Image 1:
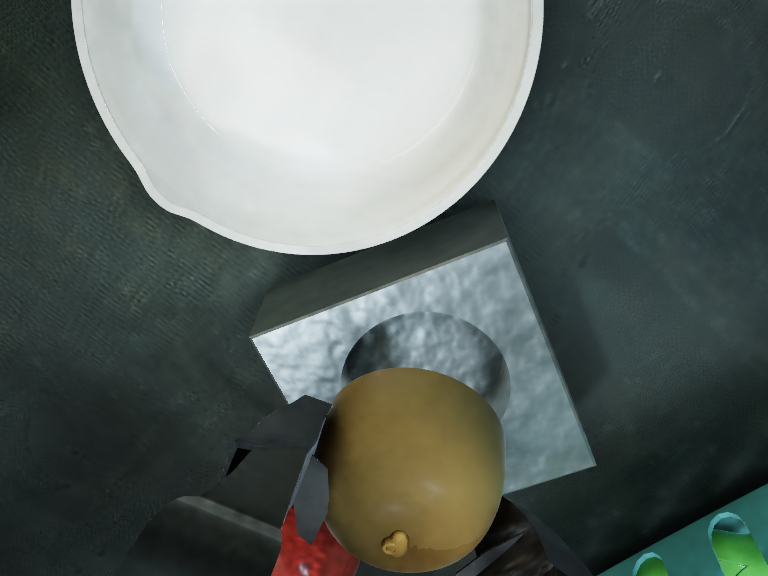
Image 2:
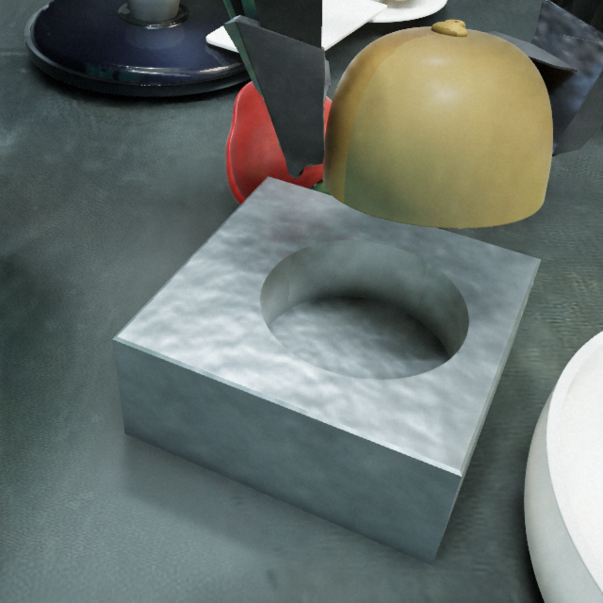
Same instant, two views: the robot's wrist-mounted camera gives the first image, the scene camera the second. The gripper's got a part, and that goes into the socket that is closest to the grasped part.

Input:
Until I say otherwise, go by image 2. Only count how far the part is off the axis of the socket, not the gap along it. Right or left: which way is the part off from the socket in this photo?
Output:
It's off to the right.

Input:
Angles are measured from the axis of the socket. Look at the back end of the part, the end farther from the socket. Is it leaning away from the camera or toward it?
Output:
Away

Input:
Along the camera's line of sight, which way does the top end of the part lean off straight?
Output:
Away from the camera

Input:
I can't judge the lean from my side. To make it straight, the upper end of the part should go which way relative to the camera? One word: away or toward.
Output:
toward

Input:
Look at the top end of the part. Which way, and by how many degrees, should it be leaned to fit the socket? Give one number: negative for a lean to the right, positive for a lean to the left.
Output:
-4.1°

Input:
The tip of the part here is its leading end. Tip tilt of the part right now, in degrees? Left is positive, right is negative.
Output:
-4.1°

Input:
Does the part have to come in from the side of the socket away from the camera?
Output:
No
